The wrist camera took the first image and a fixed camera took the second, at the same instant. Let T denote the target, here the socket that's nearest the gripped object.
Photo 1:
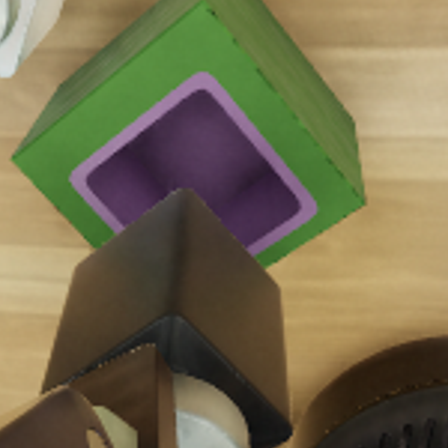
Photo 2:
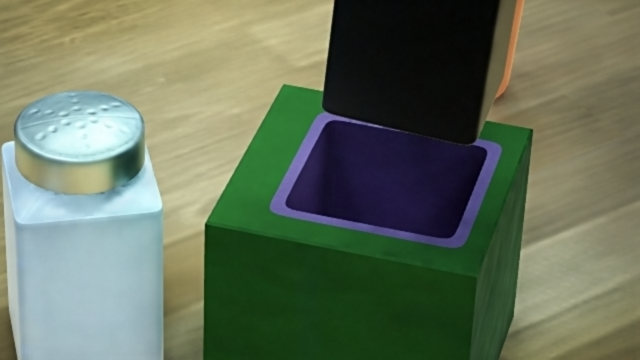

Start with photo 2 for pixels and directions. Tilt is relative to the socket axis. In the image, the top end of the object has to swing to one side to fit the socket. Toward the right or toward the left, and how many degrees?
Toward the left, 4°
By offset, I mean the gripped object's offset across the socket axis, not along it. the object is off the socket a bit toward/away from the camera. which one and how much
toward, 7 mm
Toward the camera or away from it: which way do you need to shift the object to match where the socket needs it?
Away
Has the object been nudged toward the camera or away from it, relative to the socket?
Toward it
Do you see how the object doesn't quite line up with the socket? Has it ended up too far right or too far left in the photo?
It's ended up too far right.
